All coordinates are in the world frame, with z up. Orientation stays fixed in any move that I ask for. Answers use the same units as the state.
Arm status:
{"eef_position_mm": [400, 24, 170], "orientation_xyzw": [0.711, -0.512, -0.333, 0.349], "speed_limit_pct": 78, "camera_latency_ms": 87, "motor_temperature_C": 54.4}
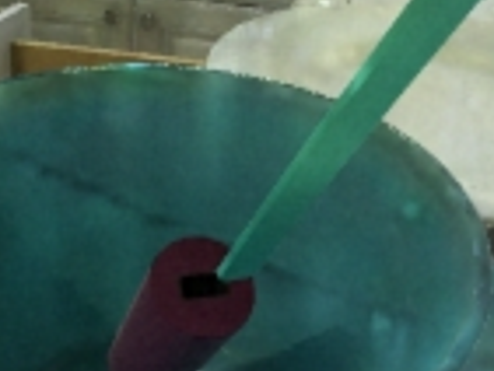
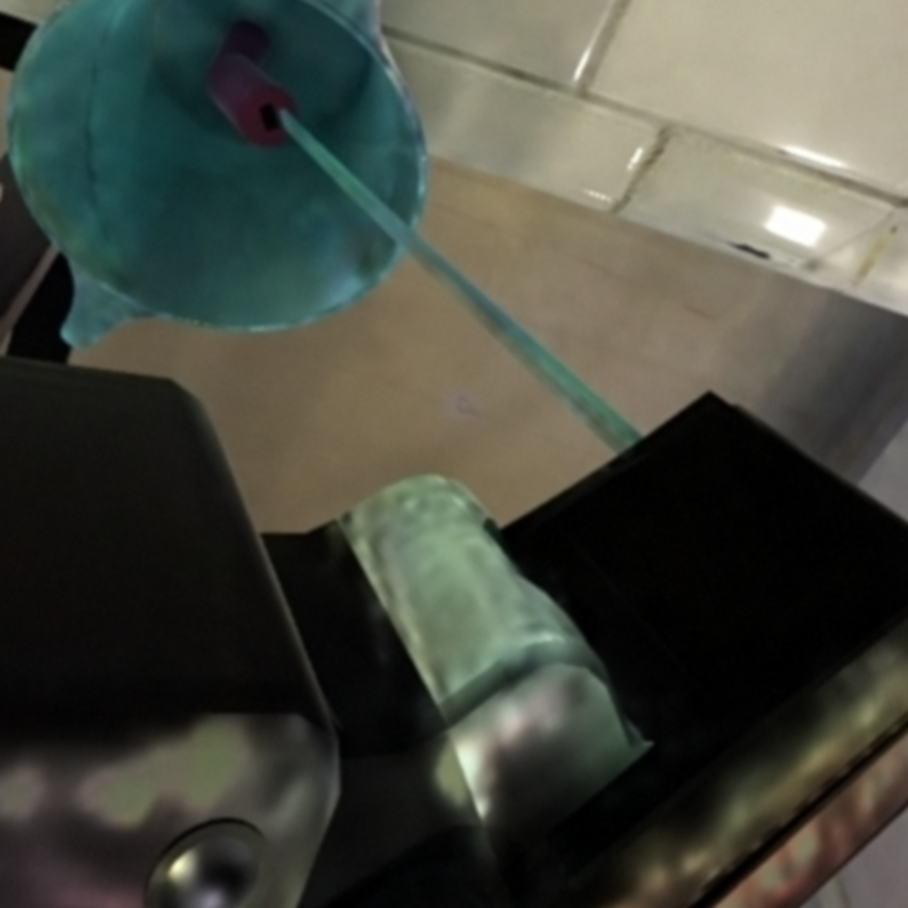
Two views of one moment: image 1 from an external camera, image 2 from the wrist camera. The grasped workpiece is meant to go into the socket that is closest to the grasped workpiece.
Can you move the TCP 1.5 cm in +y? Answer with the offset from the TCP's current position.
[0, 15, 0]
